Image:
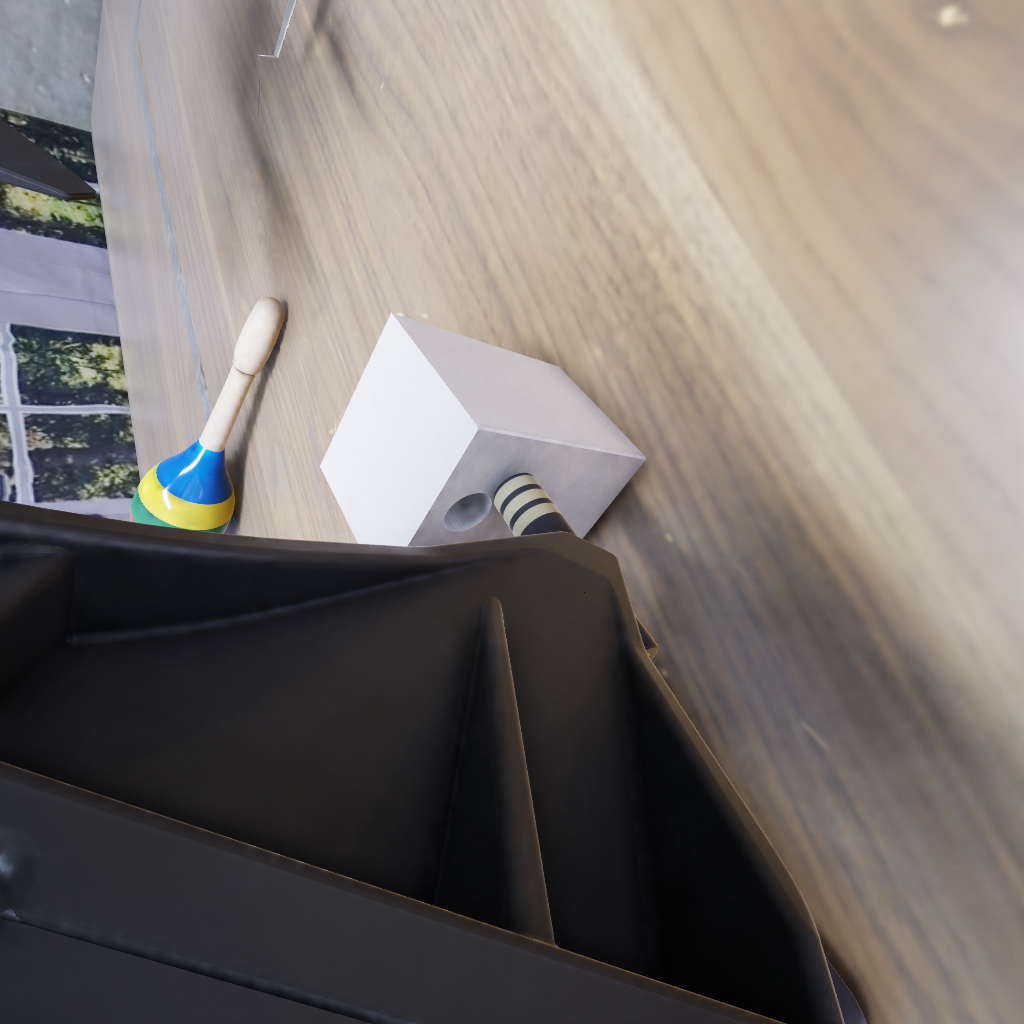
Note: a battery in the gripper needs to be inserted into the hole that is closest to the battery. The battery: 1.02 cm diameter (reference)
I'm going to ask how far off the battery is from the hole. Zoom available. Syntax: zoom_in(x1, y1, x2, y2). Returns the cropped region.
zoom_in(410, 380, 640, 610)
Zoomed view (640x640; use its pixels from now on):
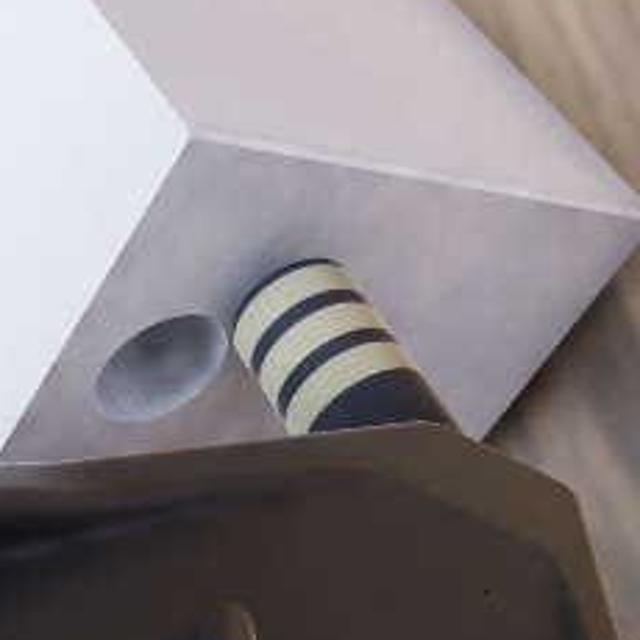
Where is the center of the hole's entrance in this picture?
x=162, y=369
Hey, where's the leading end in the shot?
x=282, y=296
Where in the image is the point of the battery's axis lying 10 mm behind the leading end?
x=347, y=390
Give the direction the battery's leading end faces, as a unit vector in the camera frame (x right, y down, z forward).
[-0.47, -0.70, 0.54]
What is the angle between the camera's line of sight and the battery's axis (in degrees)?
55.5
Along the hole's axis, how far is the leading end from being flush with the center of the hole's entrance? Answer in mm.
1.1 mm
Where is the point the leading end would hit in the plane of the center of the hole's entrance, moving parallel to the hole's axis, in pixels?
x=274, y=287
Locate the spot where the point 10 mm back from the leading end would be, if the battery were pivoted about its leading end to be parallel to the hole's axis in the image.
x=350, y=388
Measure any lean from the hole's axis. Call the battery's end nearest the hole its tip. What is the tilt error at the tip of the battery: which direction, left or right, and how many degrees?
Right, 1.6°
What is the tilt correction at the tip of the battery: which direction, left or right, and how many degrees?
Left, 1.6°
